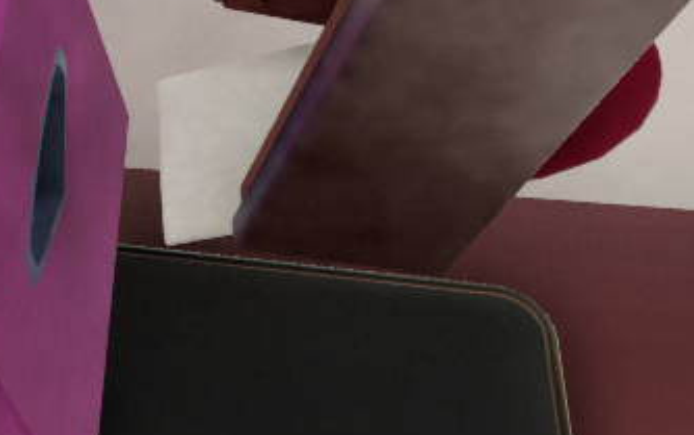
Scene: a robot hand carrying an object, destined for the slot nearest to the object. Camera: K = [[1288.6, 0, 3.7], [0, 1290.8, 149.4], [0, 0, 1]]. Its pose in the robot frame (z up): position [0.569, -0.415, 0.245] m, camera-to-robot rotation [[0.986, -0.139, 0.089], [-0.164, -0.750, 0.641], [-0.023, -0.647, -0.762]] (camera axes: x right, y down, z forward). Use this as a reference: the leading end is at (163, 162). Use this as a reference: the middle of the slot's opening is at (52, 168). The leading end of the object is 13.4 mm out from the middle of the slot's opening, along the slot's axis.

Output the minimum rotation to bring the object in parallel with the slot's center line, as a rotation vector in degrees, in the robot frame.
[3, 4, -5]
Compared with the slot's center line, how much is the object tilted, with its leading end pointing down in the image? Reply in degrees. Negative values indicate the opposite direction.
7.2
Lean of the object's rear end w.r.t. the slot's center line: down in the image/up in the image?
up
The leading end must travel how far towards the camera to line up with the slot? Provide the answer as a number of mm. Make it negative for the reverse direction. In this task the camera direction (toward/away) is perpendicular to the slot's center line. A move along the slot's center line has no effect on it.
0.1
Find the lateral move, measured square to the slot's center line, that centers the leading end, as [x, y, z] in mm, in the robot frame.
[0.0, 0.2, 0.3]
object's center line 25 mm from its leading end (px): (381, 116)
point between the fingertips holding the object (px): (321, 111)
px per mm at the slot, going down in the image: 8.4
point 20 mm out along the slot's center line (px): (219, 155)
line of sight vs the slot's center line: 73.9°
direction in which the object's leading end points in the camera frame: [-0.93, 0.20, 0.31]
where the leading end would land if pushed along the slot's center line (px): (53, 171)
